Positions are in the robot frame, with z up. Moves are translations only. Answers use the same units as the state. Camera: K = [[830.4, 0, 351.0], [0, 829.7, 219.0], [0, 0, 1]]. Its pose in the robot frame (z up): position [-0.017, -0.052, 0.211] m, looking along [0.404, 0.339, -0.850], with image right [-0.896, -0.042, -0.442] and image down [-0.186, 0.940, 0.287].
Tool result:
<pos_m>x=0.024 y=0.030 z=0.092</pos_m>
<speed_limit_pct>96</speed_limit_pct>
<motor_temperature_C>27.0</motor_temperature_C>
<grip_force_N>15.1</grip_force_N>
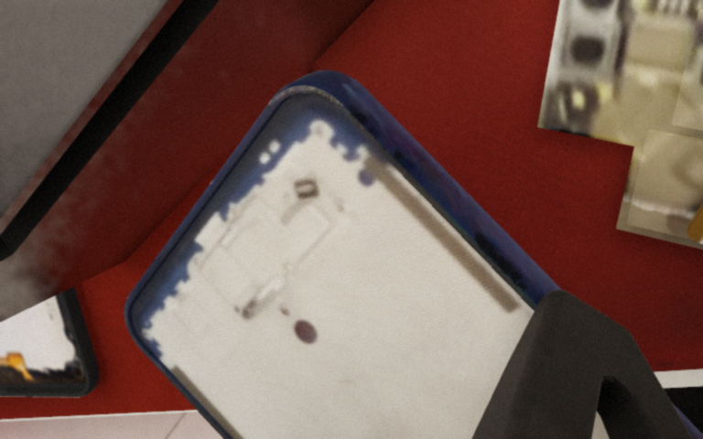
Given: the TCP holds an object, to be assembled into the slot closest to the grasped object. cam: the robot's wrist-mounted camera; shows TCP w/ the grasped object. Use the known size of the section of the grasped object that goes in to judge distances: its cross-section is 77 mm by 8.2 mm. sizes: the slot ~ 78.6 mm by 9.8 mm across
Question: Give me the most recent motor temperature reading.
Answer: 27.0 C
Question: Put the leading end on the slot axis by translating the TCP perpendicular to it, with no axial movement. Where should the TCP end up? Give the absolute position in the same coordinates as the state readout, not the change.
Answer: x=0.027 y=0.033 z=0.102
